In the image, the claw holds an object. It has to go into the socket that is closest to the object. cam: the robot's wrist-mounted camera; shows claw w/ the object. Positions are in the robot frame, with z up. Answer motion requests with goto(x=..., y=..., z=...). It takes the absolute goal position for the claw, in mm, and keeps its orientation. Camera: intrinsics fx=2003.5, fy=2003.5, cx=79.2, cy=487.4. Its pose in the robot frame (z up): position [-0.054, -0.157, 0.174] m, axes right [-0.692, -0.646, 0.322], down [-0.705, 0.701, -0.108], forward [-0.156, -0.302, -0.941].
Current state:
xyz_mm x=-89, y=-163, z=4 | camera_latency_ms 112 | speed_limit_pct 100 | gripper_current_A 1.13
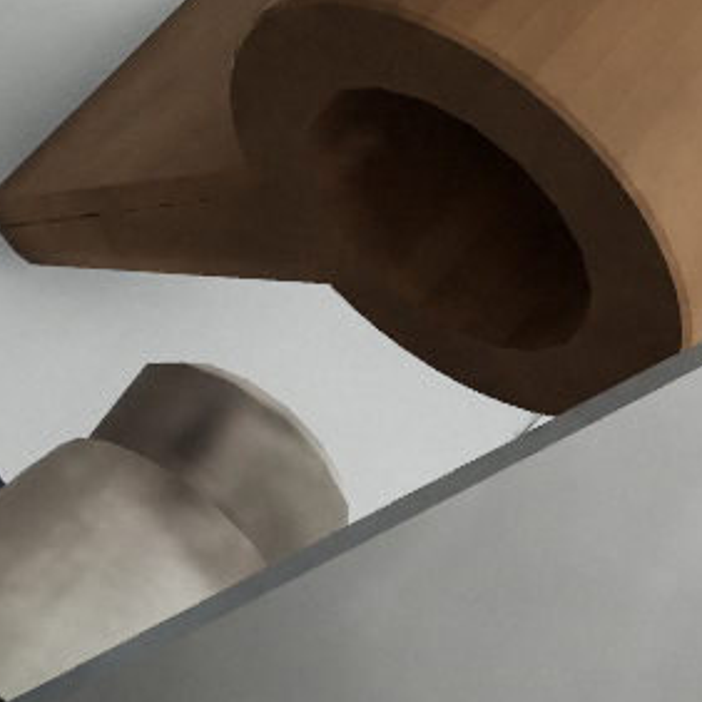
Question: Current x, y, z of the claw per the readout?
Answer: x=-89, y=-163, z=4
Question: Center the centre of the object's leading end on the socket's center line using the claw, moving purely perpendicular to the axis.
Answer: goto(x=-85, y=-163, z=19)
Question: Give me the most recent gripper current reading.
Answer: 1.13 A
